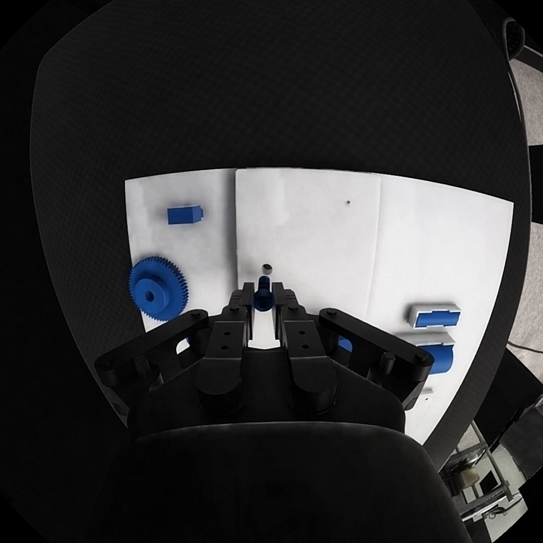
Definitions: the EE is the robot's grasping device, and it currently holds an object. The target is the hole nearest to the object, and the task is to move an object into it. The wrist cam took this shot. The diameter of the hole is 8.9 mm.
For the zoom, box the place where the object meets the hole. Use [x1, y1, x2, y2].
[220, 240, 320, 340]
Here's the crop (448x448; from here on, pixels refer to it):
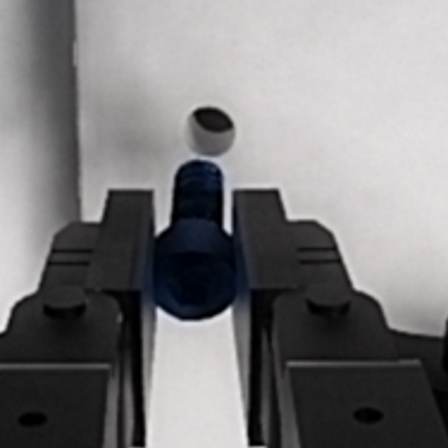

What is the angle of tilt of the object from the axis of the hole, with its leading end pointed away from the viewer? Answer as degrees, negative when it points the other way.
-10

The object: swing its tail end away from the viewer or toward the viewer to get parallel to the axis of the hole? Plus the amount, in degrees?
10° toward

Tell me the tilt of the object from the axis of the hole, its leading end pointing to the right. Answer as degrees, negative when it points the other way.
-9

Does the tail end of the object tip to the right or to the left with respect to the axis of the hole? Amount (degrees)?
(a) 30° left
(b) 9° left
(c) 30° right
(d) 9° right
d

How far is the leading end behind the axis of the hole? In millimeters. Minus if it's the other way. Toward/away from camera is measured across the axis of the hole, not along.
4.3

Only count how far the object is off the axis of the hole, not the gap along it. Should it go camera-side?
Yes.

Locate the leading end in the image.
x=199, y=179

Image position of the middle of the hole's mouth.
x=208, y=132

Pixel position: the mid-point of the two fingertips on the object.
x=193, y=269

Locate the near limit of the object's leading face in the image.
x=207, y=158

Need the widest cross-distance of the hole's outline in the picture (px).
53

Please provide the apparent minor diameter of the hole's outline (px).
50

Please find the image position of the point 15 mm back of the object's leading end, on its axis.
x=196, y=233

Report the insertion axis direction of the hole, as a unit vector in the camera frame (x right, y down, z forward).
[0.10, -0.31, 0.95]

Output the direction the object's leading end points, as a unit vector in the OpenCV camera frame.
[0.01, -0.50, 0.86]

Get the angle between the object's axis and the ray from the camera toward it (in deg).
32

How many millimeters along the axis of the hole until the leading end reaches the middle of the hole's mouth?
11.0 mm

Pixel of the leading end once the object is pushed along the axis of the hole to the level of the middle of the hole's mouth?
x=207, y=157

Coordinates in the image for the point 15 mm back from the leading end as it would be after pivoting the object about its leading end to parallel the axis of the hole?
x=186, y=214
